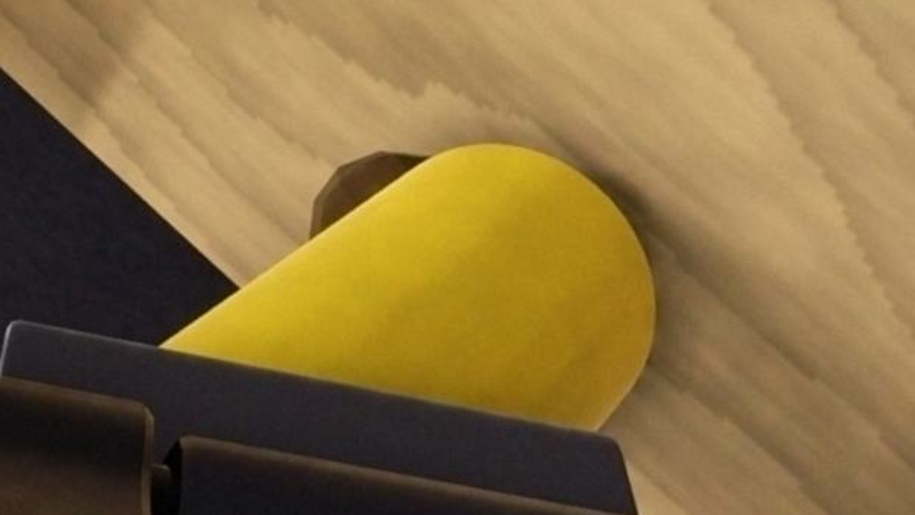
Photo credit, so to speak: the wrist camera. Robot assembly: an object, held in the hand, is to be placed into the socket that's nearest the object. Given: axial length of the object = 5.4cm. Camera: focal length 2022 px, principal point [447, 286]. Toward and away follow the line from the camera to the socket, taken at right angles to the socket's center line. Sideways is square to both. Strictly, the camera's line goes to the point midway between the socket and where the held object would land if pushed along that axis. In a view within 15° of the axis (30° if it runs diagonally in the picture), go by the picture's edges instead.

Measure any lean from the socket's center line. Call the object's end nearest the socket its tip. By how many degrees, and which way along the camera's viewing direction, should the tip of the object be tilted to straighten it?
16.7° toward the camera

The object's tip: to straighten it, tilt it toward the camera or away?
Toward, by 16.7°.

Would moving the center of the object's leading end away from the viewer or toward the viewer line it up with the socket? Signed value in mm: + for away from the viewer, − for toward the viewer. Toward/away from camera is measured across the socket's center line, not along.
+8
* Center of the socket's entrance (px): [439, 286]
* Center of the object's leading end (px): [512, 288]
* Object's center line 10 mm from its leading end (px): [435, 359]
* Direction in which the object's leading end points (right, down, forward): [0.38, -0.33, 0.86]
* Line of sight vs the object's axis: 29.1 deg
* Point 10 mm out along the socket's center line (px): [340, 389]
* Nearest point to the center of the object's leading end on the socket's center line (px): [399, 328]
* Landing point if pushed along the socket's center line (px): [551, 245]
